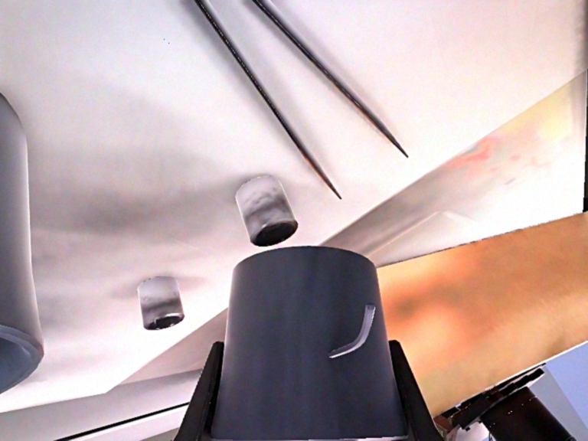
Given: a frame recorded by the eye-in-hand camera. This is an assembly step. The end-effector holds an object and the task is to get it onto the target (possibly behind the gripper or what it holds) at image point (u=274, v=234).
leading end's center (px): (303, 276)
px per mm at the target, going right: 2.9
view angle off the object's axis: 69°
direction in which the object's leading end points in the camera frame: [-0.02, -0.87, 0.50]
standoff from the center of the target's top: 13.9 mm
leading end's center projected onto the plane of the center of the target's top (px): (290, 244)
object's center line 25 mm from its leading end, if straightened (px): (330, 343)

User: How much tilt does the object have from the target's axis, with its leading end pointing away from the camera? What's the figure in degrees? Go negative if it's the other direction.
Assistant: +4

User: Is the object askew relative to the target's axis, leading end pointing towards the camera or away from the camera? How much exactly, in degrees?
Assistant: 4° away

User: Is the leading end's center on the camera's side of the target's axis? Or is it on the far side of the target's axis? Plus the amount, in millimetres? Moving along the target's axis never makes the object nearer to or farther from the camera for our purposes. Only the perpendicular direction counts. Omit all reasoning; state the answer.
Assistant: 13.4 mm to the far side
